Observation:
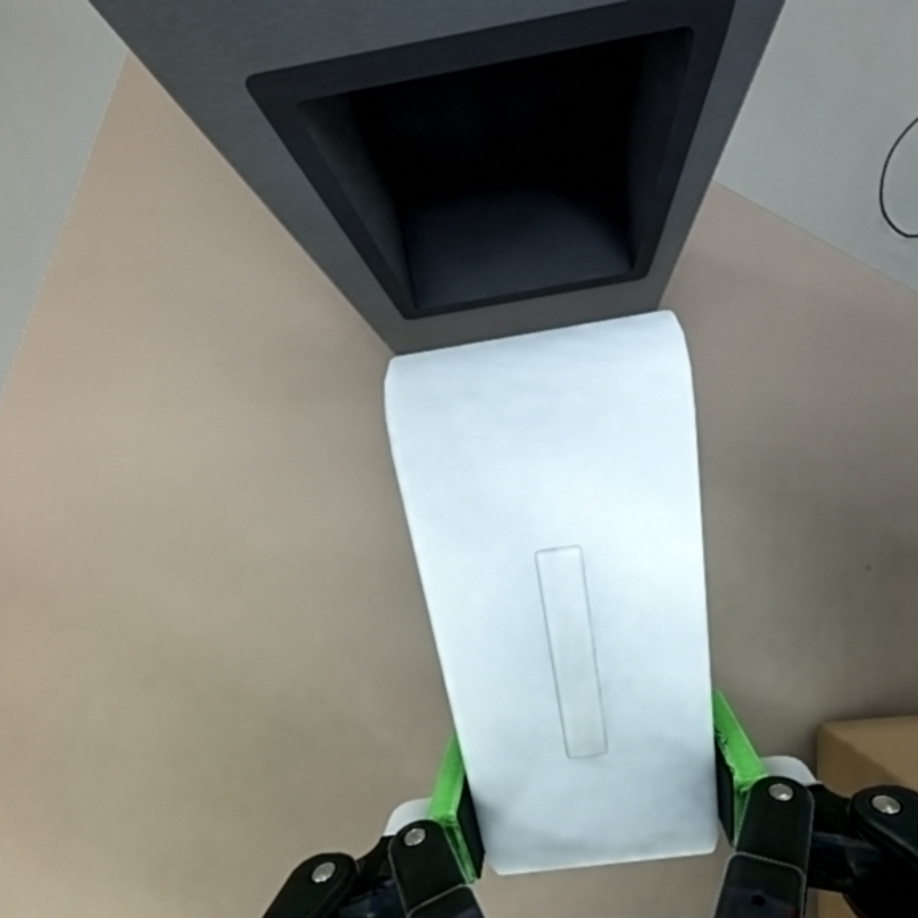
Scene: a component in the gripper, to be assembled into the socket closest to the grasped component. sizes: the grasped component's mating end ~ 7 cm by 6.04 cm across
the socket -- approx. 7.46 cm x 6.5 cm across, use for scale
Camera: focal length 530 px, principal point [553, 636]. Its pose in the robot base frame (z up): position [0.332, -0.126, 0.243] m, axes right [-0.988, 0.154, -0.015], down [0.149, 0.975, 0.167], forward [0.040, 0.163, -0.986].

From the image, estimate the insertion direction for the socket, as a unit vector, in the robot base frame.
[0.00, -1.00, 0.00]

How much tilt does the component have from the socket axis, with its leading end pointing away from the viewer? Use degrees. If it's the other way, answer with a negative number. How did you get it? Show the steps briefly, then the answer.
If it were straight, the component would be seen about 71° from end-on
It's seen about 80° from end-on
Its tail end leans 80 - 71 = 9° away from the viewer, so its leading end points toward the viewer
So: -9

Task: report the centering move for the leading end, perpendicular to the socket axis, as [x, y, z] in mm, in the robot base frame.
[0.1, 0.0, 5.1]

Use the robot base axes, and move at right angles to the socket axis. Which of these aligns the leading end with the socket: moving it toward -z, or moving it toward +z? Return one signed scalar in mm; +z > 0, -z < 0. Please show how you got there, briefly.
Move to the right ≈ -0.1 mm, along [-1.00, 0.00, 0.00]
Move away from the viewer ≈ -5.1 mm, along [0.00, 0.00, -1.00]
z: -0.1 × 0.0 + -5.1 × -1.0 = 5.1 mm
So: 5.1

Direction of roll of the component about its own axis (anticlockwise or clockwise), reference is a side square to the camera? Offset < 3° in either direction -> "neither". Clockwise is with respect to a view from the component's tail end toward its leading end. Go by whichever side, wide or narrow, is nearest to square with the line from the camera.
neither

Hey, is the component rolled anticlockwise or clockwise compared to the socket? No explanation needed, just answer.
Anticlockwise

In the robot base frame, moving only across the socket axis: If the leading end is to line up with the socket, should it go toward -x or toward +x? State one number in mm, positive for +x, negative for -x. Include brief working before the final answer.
Move to the right ≈ -0.1 mm, along [-1.00, 0.00, 0.00]
Move away from the viewer ≈ -5.1 mm, along [0.00, 0.00, -1.00]
x: -0.1 × -1.0 + -5.1 × 0.0 = 0.1 mm
So: 0.1

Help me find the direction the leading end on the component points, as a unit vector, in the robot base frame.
[-0.01, -0.99, 0.16]

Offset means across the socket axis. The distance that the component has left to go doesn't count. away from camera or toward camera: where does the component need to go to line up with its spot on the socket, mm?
toward camera, 5.1 mm

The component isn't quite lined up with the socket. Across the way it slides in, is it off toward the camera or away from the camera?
away

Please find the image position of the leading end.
[533, 346]

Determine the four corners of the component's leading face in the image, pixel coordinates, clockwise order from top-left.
[385, 350], [674, 300], [643, 343], [433, 378]

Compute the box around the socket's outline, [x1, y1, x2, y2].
[289, 23, 699, 310]

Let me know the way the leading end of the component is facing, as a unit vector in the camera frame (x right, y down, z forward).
[-0.15, -0.94, -0.32]

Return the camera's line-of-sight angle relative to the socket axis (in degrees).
61°

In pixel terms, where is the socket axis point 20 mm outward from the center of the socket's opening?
[527, 307]

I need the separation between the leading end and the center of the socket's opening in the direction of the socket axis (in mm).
26.6 mm

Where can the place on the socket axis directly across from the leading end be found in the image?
[531, 338]

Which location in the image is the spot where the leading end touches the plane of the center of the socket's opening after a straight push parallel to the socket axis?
[515, 225]
